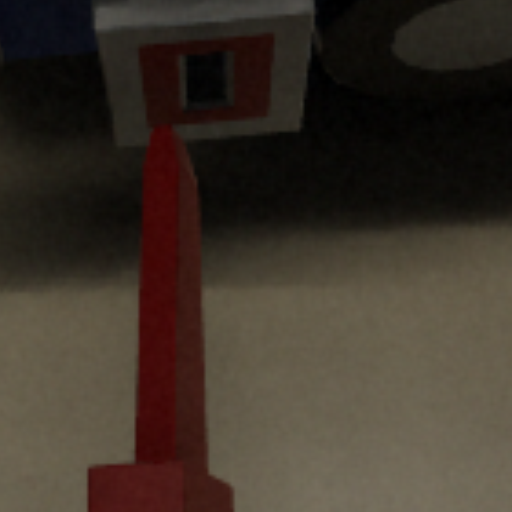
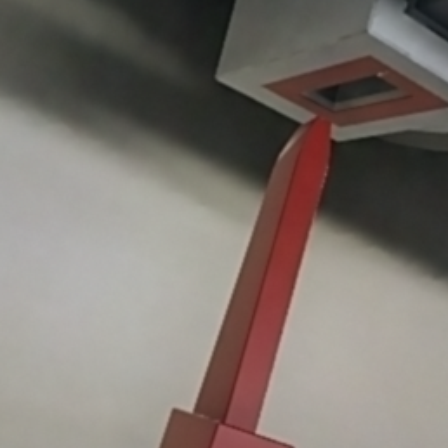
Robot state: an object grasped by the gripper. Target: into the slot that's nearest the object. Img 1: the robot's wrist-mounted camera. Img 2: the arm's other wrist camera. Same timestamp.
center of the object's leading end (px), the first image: [169, 134]
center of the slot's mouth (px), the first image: [206, 82]
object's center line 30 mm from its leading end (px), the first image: [176, 412]
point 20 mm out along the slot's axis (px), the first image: [224, 257]
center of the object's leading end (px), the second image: [314, 124]
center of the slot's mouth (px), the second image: [353, 94]
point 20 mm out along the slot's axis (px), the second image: [311, 250]
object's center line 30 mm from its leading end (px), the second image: [235, 363]
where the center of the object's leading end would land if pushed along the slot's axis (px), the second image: [327, 78]
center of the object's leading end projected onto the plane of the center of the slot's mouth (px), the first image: [164, 85]
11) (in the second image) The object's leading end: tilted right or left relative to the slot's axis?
right
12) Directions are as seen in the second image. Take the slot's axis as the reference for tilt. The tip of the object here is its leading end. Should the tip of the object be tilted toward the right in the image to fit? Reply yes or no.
no
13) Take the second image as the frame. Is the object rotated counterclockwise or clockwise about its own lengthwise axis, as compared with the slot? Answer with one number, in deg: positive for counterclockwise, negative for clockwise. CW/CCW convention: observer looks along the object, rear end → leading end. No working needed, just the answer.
16
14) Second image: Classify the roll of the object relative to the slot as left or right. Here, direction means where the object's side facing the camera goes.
left
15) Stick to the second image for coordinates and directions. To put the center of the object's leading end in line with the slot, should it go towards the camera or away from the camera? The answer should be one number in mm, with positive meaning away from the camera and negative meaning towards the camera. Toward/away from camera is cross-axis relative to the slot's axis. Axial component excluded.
2.8
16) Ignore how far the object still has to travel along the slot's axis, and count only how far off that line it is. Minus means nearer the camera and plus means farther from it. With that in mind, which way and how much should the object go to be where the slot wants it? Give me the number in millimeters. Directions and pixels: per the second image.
+2.8 mm
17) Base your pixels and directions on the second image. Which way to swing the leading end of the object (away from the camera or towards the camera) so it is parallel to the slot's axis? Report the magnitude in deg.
towards, 2°
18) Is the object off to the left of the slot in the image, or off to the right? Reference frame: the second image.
It's off to the left.
